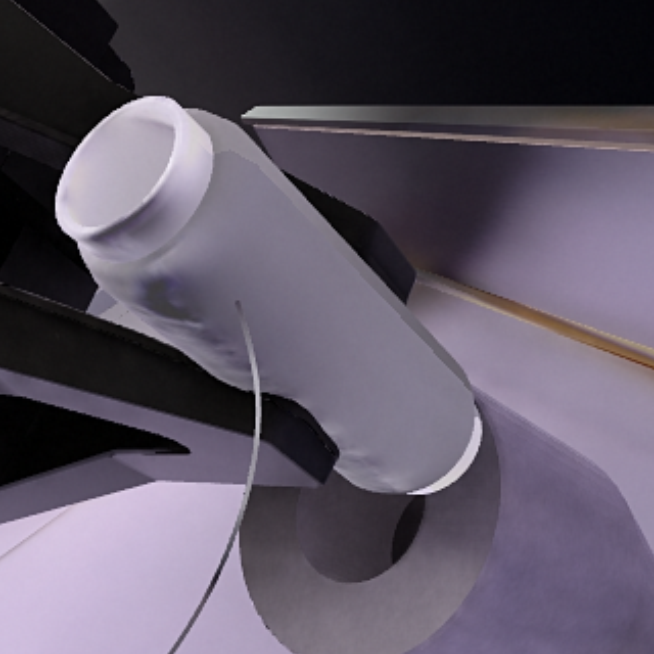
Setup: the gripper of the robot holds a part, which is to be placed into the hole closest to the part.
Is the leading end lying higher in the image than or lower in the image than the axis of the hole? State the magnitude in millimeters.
higher, 10.9 mm
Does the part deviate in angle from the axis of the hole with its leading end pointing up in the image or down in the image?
down
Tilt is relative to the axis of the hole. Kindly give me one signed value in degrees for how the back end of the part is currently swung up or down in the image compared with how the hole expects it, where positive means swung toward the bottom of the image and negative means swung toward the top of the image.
-8.0°
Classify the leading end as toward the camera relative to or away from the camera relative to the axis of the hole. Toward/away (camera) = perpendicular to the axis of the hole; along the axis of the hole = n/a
toward
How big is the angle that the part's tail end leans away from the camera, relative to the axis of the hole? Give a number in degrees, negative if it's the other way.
-2.9
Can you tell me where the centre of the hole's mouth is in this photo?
(357, 504)
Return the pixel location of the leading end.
(425, 439)
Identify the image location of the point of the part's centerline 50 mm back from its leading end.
(176, 213)
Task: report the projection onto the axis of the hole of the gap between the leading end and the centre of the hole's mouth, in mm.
3.0 mm
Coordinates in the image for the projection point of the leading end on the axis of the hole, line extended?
(343, 498)
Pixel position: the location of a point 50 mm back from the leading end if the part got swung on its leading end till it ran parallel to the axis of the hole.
(122, 275)
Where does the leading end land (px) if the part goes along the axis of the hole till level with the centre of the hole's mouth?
(439, 446)
